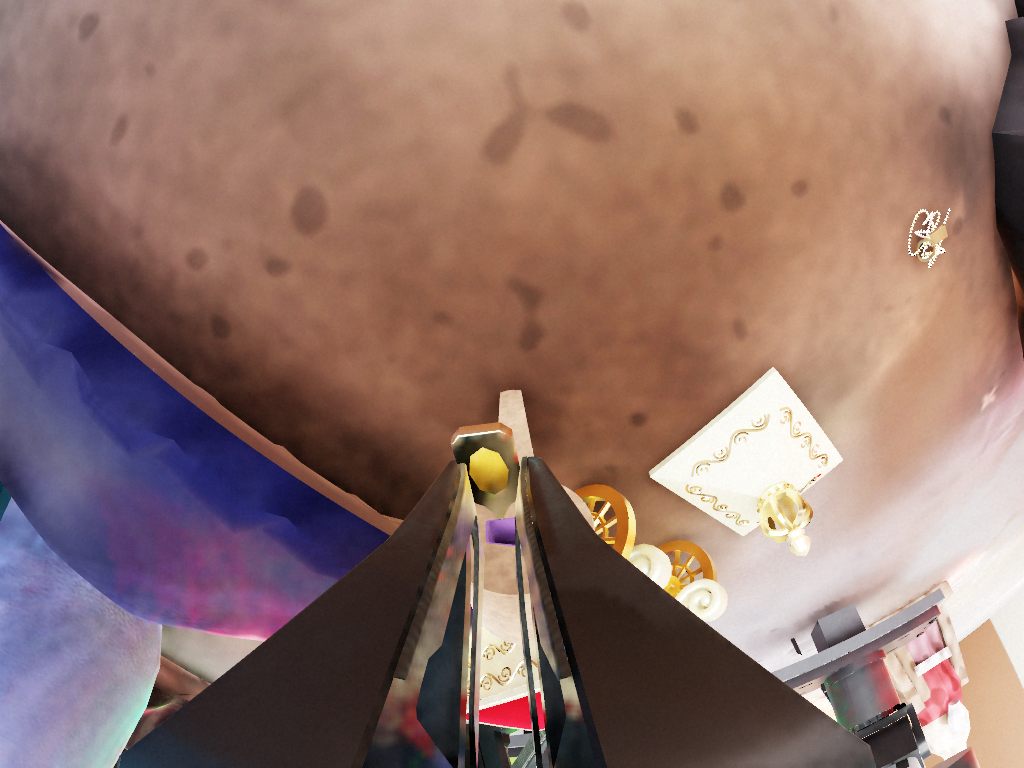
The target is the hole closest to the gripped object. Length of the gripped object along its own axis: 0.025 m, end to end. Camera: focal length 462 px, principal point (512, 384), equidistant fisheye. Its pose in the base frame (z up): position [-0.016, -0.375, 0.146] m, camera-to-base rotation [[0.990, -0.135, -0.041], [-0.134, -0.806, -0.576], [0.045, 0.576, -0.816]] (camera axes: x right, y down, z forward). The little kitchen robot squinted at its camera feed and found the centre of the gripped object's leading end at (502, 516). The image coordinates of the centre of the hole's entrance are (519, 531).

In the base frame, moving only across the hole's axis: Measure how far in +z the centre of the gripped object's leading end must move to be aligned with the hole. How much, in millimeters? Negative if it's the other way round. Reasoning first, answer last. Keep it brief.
Move right ≈ 3.4 mm, along [0.99, 0.00, -0.13]
Move away from the camera ≈ 12.3 mm, along [-0.13, 0.00, -0.99]
z: 3.4 × -0.13 + 12.3 × -0.99 = -12.6 mm
Answer: -12.6
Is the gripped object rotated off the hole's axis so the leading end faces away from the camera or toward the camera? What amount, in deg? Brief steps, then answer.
Leading end at (502, 516)
20 mm back along its center line: (484, 448)
If it were straight, that would be at (486, 453)
The difference has a component of 5.3 px away from the camera
At about 3.47 px/mm, that's 5.3 / 3.47 = 1.5 mm
Its tail end leans asin(1.5 / 20) = 4° that way, so its leading end points toward the camera
Answer: Toward, 4°
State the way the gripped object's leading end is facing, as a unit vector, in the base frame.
[0.02, -1.00, 0.07]
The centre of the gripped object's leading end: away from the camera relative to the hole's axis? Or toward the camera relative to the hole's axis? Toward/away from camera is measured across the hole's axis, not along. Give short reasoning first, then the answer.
Leading end at (502, 516), hole at (519, 531)
Gap along the axis ≈ 23.4 mm
Pushed straight in, it lands at (515, 569)
Its miss has a component of 37.1 px toward the camera
Scale that way ≈ 3.01 px/mm
Offset = 37.1 / 3.01 = 12.3 mm
Answer: Toward
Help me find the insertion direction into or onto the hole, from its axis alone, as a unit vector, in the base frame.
[0.00, -1.00, 0.00]
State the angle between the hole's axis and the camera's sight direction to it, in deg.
37°
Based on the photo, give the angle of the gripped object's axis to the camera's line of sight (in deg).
43°
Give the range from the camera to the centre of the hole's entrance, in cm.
13.0 cm
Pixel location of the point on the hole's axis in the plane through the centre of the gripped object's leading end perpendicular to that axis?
(508, 474)
